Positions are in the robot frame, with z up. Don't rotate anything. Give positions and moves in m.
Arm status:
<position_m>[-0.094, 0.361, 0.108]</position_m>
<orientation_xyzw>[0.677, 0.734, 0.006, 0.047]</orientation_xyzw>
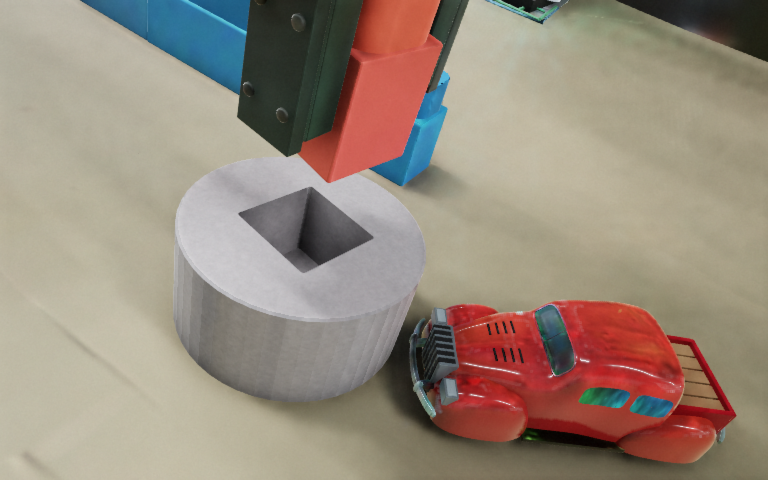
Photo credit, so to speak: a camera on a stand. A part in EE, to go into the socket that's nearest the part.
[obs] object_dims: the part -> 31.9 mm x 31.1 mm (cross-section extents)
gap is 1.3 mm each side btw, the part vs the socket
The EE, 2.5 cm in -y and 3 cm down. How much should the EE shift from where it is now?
[0.000, -0.025, -0.030]

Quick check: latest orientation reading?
[0.677, 0.734, 0.006, 0.047]

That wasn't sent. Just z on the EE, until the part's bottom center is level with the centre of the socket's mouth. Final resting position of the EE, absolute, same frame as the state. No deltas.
[-0.094, 0.361, 0.072]
